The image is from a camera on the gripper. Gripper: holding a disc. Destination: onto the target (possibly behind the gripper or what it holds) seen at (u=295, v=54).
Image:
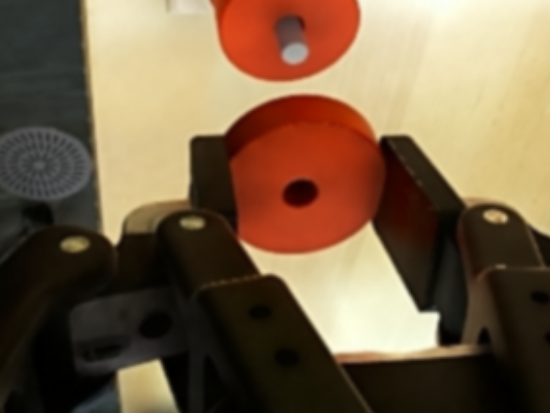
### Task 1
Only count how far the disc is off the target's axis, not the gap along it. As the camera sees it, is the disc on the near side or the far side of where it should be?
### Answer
the far side

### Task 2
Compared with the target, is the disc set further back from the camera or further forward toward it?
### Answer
Further back

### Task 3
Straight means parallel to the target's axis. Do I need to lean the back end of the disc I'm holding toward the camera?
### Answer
No.

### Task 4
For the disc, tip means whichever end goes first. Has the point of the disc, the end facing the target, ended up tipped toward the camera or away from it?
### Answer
Away from it

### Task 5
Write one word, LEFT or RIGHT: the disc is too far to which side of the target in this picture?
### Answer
LEFT

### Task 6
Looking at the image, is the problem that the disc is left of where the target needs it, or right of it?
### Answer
It's left of it.
